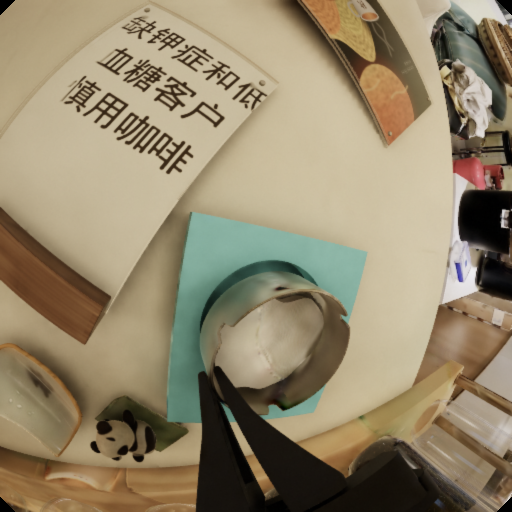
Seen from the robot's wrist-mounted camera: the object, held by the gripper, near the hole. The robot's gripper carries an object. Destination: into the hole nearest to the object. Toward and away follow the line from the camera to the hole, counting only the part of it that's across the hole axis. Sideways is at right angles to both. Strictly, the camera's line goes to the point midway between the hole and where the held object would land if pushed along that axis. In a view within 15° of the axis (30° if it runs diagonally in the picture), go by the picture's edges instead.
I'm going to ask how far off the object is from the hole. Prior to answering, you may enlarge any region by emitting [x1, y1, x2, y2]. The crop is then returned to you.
[130, 160, 400, 430]
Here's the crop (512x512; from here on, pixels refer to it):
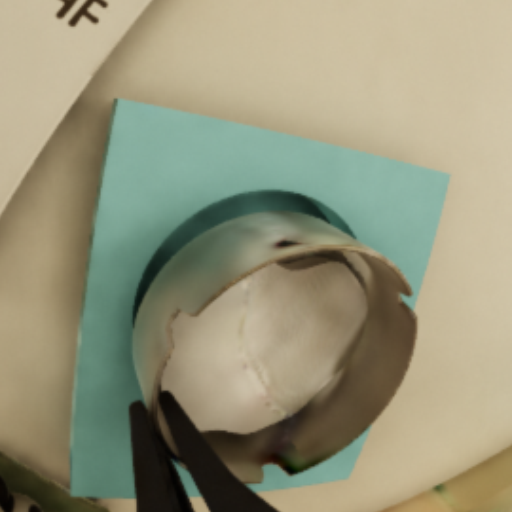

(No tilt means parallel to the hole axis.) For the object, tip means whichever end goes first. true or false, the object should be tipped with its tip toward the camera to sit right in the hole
false

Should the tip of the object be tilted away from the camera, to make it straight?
Yes

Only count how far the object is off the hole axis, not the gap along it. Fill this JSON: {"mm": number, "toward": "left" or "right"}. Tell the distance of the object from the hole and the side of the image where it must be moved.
{"mm": 3.8, "toward": "right"}

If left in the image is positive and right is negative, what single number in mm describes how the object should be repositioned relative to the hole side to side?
-3.8 mm

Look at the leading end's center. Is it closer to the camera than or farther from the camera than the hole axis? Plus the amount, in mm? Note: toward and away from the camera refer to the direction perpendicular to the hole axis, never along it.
farther, 0.6 mm
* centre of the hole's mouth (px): (260, 314)
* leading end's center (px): (257, 329)
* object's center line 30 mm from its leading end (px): (301, 383)
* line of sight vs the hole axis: 34°
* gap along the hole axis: 5.0 mm
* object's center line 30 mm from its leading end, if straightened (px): (297, 378)
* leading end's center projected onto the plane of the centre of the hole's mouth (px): (252, 322)
